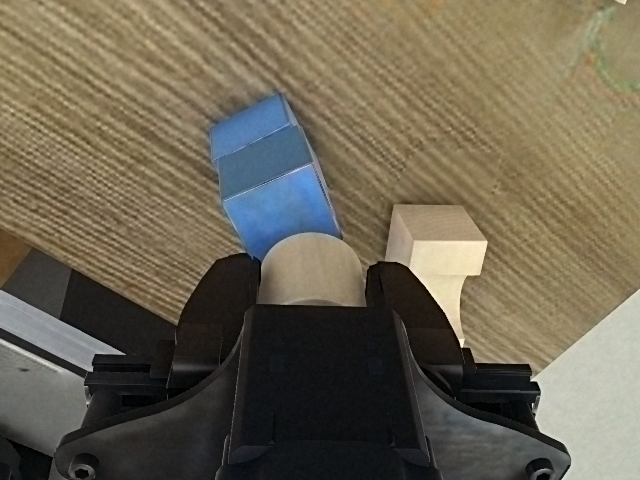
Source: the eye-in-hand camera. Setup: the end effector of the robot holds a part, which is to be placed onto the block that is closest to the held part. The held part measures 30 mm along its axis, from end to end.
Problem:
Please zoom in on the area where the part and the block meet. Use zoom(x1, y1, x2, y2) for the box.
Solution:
zoom(180, 150, 480, 450)
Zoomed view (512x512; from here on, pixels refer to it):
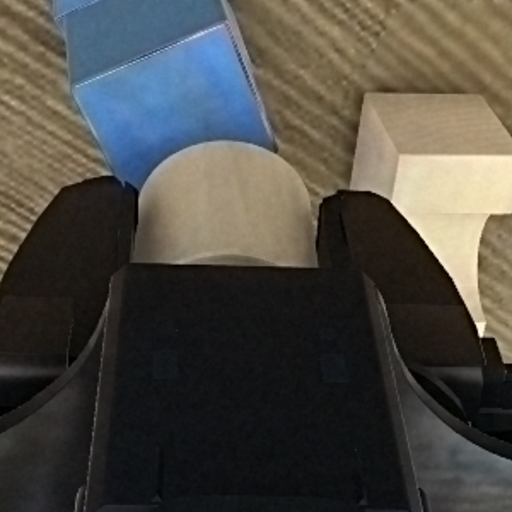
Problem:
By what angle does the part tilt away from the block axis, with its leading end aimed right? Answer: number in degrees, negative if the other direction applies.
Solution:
8
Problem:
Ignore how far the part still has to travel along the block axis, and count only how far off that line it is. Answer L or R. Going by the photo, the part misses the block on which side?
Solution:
R
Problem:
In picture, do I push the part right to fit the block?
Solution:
No
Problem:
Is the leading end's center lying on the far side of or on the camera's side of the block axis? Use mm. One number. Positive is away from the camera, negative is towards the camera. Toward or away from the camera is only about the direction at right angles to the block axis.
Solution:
9.6
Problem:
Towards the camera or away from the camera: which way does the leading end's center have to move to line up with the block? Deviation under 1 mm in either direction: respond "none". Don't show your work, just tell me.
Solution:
Towards
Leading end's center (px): [224, 212]
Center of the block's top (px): [178, 121]
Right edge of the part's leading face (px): [309, 198]
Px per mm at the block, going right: 5.7
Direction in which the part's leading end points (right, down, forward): [-0.02, -0.55, 0.84]
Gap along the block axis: 16.7 mm
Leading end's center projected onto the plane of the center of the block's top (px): [211, 160]
